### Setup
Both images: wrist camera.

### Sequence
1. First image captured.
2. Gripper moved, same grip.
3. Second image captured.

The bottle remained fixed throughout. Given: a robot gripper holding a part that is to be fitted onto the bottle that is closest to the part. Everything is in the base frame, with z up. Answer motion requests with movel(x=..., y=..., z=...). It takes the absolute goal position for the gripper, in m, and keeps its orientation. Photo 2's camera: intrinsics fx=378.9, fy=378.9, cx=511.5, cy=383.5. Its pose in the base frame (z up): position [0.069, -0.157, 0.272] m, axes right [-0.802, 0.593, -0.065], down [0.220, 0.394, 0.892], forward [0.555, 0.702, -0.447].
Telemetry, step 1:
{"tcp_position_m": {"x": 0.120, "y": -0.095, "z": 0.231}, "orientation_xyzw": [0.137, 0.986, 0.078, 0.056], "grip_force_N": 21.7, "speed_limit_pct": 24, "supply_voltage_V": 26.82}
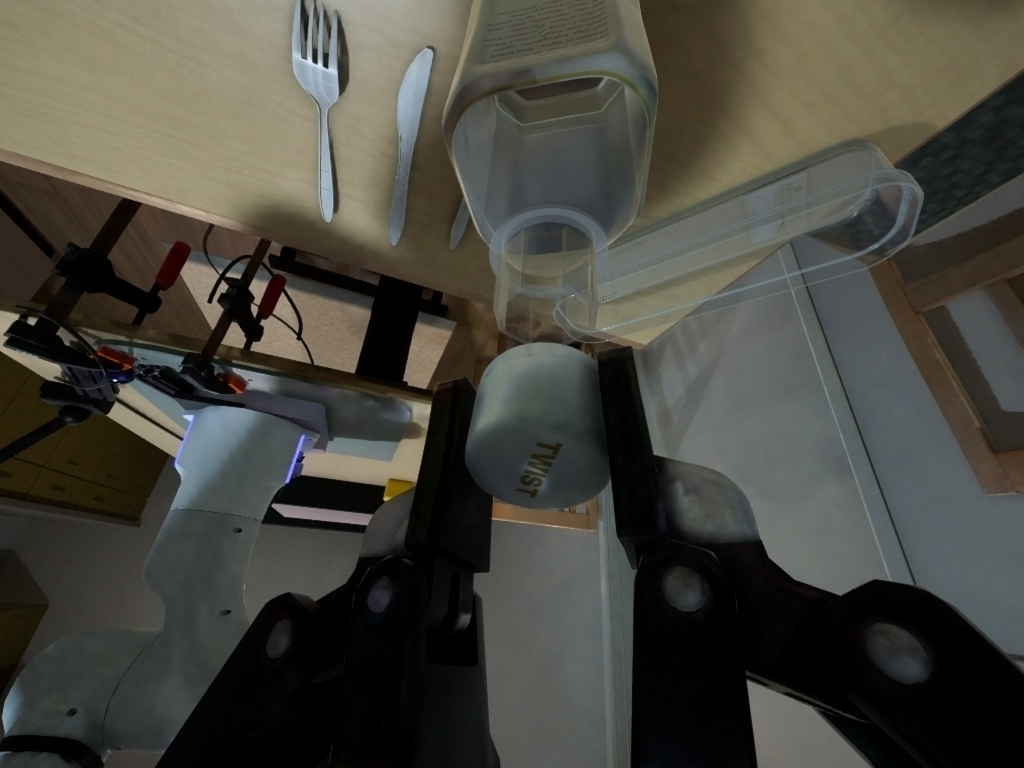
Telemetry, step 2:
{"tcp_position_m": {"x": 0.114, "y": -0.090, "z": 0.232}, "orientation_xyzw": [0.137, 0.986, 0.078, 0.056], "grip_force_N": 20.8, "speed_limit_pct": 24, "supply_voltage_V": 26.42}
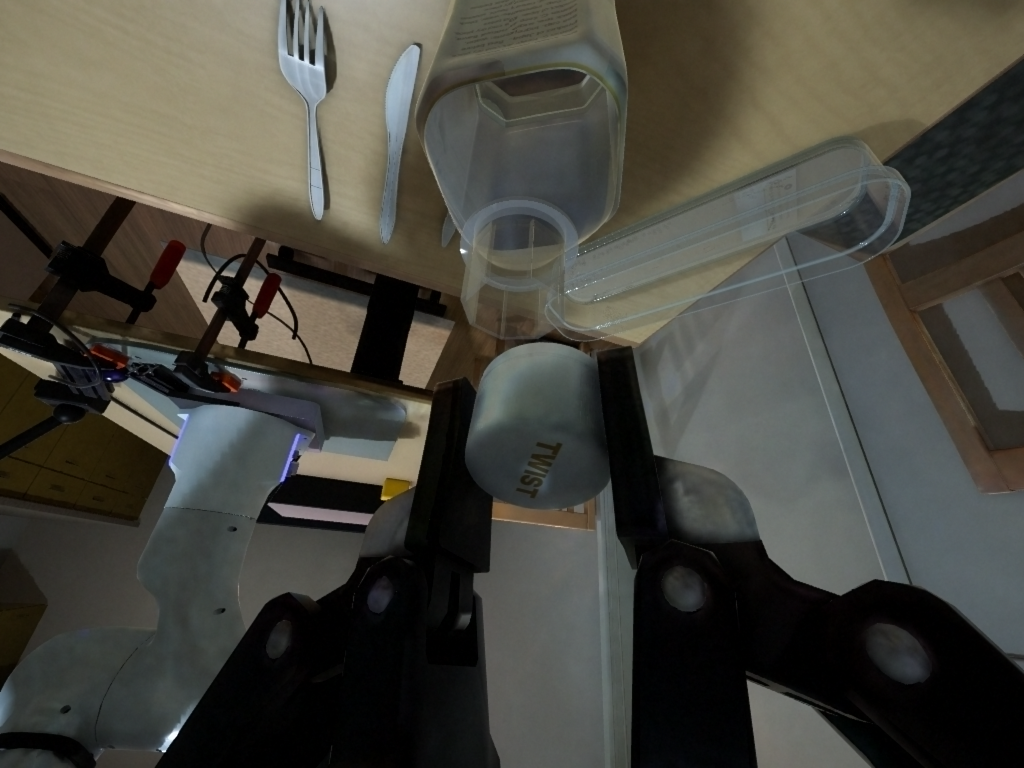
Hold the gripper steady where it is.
movel(x=0.114, y=-0.090, z=0.232)
